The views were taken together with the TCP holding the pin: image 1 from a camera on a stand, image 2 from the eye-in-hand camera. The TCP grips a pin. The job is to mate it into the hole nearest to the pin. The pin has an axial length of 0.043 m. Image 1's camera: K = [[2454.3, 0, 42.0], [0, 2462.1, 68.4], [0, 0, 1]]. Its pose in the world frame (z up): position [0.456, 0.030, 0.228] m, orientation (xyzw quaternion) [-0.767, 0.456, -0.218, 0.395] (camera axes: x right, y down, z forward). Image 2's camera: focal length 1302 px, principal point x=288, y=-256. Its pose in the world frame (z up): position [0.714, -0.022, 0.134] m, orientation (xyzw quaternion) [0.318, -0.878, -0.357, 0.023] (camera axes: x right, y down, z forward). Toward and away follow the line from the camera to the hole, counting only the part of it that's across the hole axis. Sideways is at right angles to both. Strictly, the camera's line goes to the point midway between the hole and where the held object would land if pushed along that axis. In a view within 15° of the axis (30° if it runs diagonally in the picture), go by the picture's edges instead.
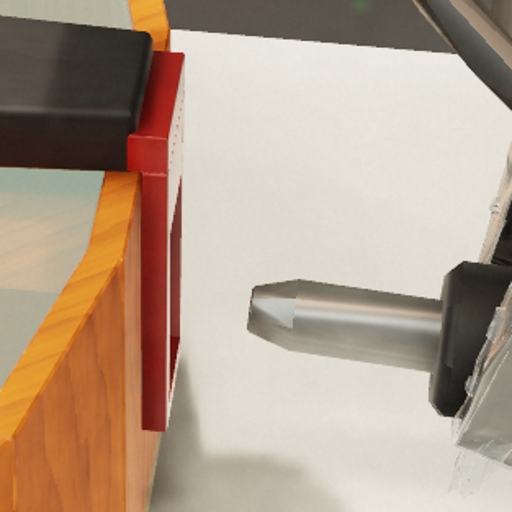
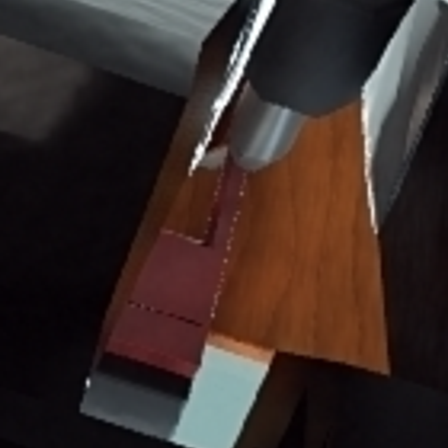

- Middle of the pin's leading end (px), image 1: x=249, y=308
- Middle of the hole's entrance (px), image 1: x=174, y=287
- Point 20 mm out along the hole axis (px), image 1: x=348, y=302
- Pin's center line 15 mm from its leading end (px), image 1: x=383, y=328
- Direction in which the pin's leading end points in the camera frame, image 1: [-0.98, -0.14, 0.11]
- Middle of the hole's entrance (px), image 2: x=193, y=148
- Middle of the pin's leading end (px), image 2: x=249, y=153
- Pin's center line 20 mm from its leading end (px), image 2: x=294, y=63
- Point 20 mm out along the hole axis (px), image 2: x=226, y=69
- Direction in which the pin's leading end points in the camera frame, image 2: [-0.29, 0.73, 0.62]
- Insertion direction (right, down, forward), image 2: [-0.26, 0.70, 0.66]
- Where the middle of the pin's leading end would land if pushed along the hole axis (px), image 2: x=233, y=186
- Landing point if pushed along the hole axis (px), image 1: x=168, y=301
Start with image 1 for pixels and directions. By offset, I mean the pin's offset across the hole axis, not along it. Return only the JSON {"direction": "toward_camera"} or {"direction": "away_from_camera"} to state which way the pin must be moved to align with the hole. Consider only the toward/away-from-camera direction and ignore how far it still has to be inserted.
{"direction": "away_from_camera"}
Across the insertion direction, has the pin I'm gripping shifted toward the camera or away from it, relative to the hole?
It has shifted toward the camera.
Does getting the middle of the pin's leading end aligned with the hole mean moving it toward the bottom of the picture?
No
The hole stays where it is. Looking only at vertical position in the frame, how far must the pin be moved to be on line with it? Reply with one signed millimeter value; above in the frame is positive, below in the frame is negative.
+1.7 mm
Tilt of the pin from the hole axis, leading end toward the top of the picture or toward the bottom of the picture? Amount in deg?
4° up
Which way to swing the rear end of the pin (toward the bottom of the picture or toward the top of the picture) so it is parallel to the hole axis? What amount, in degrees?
4° up
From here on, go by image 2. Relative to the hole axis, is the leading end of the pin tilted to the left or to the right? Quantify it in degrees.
1° left
